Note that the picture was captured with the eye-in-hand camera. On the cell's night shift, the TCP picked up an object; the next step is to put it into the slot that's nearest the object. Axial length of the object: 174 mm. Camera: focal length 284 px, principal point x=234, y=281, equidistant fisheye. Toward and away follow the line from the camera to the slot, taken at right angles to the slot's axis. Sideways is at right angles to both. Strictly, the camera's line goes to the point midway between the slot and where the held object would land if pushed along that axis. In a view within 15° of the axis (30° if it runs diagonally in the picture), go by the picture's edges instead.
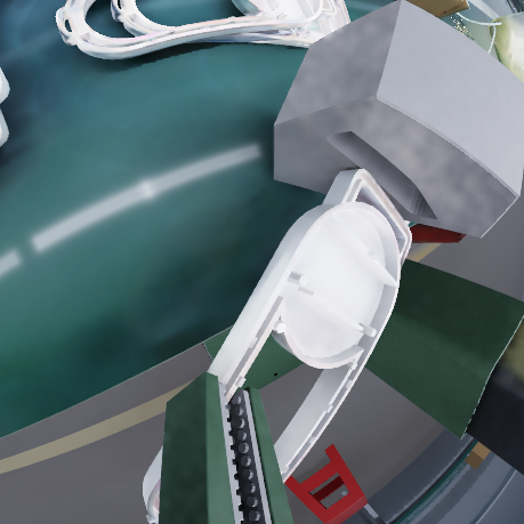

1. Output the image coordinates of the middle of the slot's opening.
x=393, y=181
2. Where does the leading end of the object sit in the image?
x=381, y=202
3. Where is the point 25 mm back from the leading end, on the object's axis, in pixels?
x=359, y=253
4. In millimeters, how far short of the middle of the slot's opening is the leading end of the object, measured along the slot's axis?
6.4 mm
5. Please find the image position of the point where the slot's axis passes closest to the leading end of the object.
x=388, y=196
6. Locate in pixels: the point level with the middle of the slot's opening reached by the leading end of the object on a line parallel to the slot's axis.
x=386, y=189
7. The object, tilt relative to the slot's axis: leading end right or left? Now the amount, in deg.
3 degrees right
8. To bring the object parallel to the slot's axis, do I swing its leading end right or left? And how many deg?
3 degrees left
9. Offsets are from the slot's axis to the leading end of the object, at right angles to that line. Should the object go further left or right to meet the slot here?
right
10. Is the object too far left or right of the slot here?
left
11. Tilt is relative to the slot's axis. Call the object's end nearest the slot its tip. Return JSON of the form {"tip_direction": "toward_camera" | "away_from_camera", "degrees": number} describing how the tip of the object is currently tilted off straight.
{"tip_direction": "away_from_camera", "degrees": 12}
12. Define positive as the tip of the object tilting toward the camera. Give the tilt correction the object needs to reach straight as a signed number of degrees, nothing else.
12
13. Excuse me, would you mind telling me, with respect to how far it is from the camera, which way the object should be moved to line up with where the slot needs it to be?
Nearer the camera
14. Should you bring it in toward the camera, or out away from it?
In toward the camera
